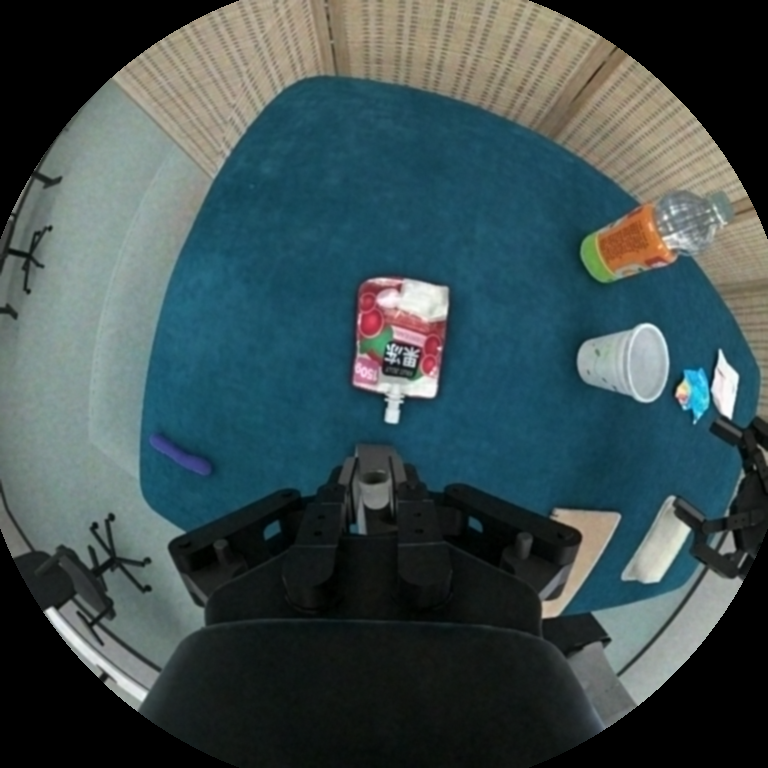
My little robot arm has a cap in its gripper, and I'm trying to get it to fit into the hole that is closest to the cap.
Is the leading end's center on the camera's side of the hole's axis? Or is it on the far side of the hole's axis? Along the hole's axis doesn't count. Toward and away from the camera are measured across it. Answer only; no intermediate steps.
Far side

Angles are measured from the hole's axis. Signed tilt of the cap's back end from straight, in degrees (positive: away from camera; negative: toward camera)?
-6°

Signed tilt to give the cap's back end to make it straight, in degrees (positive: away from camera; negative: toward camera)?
+6°

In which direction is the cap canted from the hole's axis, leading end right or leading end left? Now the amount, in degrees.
8 degrees right

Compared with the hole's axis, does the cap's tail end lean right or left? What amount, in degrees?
8 degrees left

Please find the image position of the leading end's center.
(376, 502)

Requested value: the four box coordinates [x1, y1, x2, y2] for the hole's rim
[377, 506, 413, 525]

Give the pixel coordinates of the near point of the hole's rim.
(395, 525)

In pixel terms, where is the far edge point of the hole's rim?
(396, 506)

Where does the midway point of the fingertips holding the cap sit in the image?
(374, 477)

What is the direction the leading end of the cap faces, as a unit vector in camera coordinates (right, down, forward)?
[0.06, 0.98, 0.17]

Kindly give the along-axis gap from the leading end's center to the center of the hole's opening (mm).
4.7

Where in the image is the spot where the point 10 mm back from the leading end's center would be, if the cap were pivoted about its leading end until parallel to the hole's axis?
(378, 487)

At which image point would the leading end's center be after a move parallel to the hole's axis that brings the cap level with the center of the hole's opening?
(375, 509)
